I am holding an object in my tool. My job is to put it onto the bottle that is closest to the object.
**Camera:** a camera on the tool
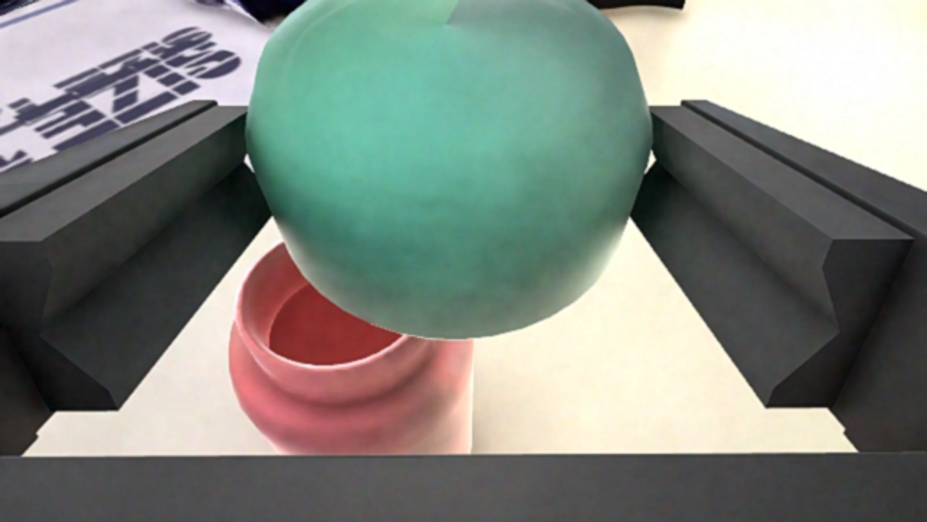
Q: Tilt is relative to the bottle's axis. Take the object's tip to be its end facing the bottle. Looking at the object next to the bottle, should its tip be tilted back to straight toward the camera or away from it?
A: Its tip should be tilted back toward the camera.

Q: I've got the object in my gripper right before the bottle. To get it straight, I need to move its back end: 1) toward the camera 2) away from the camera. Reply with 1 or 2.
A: 2

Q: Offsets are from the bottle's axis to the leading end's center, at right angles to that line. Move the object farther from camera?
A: Yes

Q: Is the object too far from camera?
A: No

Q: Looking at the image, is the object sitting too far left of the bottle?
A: No

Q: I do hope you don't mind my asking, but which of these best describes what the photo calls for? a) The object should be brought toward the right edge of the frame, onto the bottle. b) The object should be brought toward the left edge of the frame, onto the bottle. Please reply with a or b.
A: b

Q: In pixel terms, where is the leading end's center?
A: [451, 196]

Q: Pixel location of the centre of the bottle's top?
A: [337, 288]

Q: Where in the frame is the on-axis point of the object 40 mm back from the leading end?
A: [445, 29]

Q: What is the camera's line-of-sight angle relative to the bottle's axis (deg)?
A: 39.2°

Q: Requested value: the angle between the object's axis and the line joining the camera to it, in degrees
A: 40.1°

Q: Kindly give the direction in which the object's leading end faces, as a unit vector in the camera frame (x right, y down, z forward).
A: [0.00, 0.54, 0.84]

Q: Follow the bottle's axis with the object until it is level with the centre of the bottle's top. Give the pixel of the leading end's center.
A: [454, 298]

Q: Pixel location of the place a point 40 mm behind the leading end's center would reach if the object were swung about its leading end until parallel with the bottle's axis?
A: [445, 13]

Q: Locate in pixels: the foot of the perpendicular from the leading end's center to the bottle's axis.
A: [304, 186]

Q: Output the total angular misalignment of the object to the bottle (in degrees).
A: 7.3°
